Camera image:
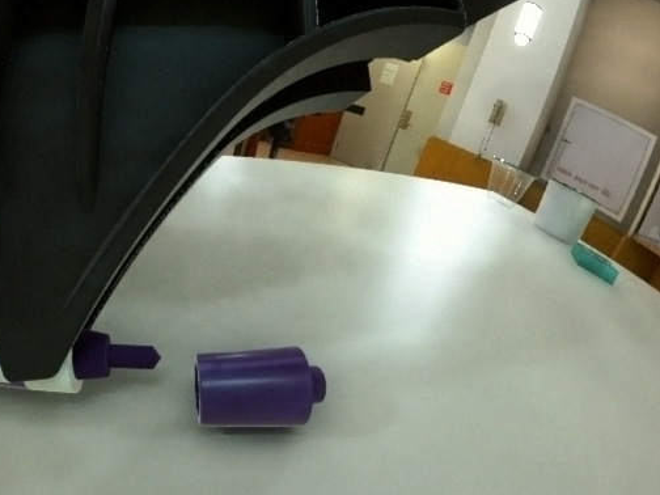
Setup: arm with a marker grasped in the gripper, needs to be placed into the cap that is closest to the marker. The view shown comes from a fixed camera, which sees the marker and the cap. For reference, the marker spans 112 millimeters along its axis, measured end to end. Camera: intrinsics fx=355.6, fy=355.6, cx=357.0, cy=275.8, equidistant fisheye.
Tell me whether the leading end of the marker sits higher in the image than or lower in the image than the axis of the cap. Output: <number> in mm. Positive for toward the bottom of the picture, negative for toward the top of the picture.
-7
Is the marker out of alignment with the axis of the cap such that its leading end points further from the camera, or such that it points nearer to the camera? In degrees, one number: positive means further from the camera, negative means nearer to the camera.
0.9
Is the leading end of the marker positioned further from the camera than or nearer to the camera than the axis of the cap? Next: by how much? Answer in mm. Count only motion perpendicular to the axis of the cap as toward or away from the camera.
Hard to tell from this view: probably between 3 mm nearer and 12 mm further. I'd look again from closer, or from another side.
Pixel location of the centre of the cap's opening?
(196, 389)
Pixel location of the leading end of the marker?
(161, 357)
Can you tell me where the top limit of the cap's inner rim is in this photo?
(195, 363)
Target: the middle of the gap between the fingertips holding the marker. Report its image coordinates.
(46, 365)
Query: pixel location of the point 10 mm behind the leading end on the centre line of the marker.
(117, 356)
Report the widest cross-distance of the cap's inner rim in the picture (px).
53
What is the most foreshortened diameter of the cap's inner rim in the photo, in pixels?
4
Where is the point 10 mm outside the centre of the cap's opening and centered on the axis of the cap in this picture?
(150, 389)
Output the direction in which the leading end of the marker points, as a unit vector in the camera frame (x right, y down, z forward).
[0.86, 0.07, 0.51]
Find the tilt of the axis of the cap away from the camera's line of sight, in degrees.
85.9
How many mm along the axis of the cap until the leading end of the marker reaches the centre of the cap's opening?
7 mm
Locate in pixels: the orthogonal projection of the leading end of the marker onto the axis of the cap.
(162, 389)
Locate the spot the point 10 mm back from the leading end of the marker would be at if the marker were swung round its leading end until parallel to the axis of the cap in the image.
(117, 356)
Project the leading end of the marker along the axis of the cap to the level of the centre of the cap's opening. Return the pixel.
(195, 358)
